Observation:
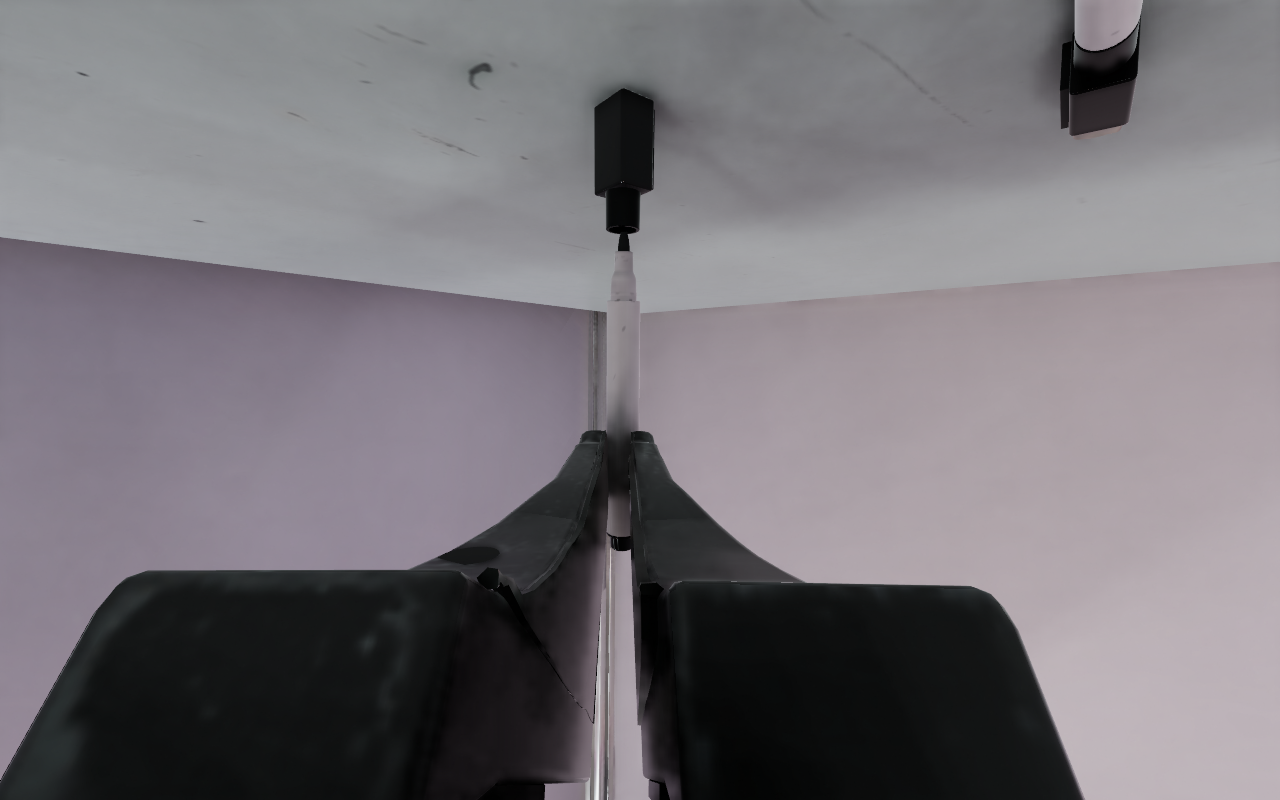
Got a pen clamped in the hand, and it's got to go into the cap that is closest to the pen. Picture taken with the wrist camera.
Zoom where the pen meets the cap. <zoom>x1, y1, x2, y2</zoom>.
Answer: <zoom>560, 180, 720, 340</zoom>
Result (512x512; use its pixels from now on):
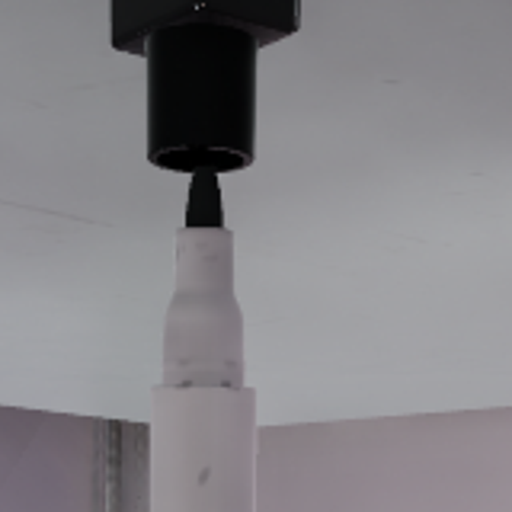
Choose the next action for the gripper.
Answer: Swing the pen's tail end 6° closer to the camera, pivoting on its leading end. Shift the pen 2.9 mm farther from the camera. Then slide it straight in.
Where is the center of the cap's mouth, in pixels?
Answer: (200, 160)
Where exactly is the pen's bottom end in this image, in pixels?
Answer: (204, 165)
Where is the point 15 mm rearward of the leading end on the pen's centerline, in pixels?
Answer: (203, 349)
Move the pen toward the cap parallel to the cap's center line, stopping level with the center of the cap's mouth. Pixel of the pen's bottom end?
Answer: (204, 151)
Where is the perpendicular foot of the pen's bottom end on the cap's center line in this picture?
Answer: (200, 174)
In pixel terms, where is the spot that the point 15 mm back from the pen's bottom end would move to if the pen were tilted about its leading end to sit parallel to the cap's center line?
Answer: (203, 347)
